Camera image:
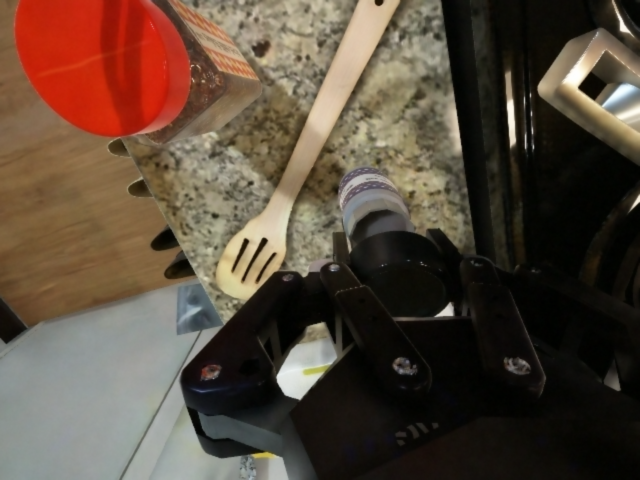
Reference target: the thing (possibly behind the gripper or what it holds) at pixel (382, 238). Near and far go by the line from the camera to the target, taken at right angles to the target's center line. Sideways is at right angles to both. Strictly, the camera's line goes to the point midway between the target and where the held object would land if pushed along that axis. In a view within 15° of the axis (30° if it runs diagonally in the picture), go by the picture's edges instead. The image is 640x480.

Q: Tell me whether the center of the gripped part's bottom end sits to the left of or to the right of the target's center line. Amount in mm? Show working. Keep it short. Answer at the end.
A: Leading end at (391, 264), target at (382, 238)
Gap along the axis ≈ 36.4 mm
Pushed straight on, it lands at (380, 234)
Its miss has a component of 0.6 px left
Scale that way ≈ 1.71 px/mm
Offset = 0.6 / 1.71 = 0.4 mm
So: 0.4 mm left
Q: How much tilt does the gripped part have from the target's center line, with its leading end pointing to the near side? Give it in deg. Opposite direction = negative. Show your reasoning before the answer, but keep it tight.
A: Leading end at (391, 264)
20 mm back along its center line: (399, 297)
If it were straight, that would be at (400, 287)
The difference has a component of 10.1 px to the far side
At about 1.93 px/mm, that's 10.1 / 1.93 = 5.2 mm
Its back end leans asin(5.2 / 20) = 15° that way, so its leading end points to the near side
So: 15
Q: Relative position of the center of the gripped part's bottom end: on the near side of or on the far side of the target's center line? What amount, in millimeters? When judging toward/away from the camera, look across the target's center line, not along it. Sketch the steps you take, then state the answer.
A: Leading end at (391, 264), target at (382, 238)
Gap along the axis ≈ 36.4 mm
Pushed straight on, it lands at (380, 234)
Its miss has a component of 4.2 px to the near side
Scale that way ≈ 1.52 px/mm
Offset = 4.2 / 1.52 = 2.8 mm
So: 2.8 mm to the near side
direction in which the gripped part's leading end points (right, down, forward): [0.00, -0.65, 0.76]
